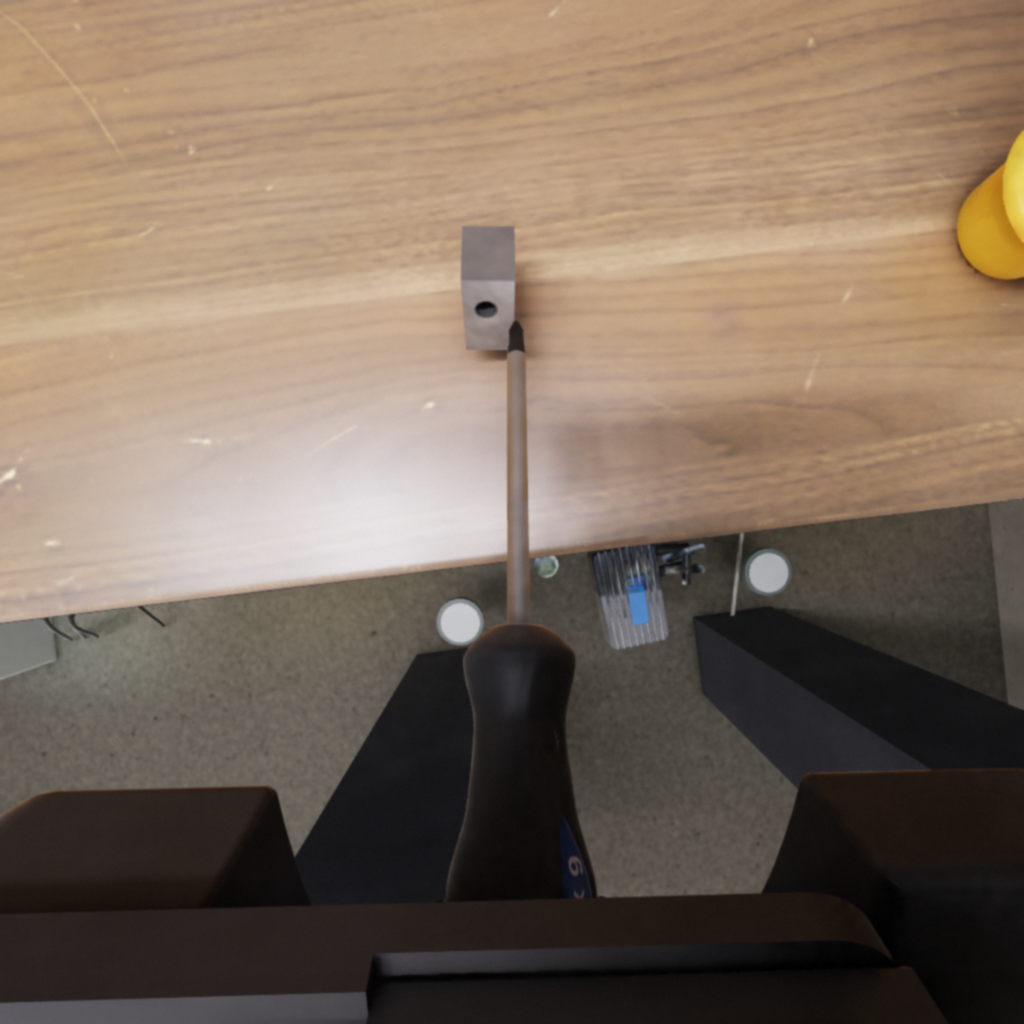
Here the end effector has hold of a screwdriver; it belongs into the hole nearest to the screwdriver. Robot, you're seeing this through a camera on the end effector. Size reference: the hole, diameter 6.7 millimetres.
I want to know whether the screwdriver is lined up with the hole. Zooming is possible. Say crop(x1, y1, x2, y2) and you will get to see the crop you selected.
crop(470, 270, 590, 390)
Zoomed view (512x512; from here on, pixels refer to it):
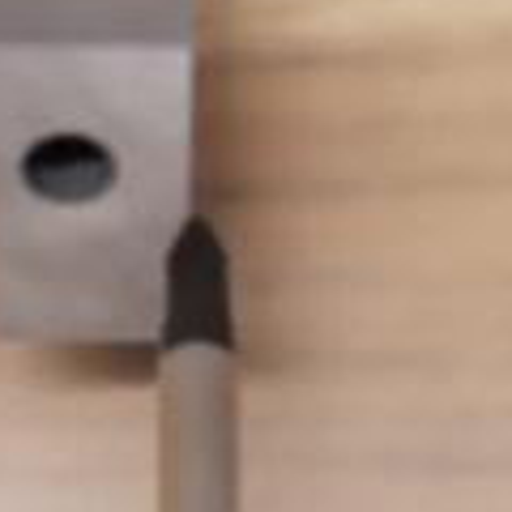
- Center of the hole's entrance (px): (68, 168)
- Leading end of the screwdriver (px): (196, 222)
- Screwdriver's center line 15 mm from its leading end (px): (197, 380)
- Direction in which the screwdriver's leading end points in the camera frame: [0.00, -0.91, 0.41]
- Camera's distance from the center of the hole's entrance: 21.3 cm
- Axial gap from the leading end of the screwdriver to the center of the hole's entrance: 2.3 mm
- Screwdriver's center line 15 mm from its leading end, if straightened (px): (199, 377)
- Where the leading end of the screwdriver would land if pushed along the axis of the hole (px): (196, 199)
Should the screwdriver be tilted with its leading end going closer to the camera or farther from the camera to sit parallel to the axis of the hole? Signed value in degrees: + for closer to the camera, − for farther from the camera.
-1
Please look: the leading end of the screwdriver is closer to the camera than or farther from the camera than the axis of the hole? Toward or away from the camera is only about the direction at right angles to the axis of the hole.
Farther
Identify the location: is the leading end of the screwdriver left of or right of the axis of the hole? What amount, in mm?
Right, 9.8 mm
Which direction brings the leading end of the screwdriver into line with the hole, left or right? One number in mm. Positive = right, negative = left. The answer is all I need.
-9.8
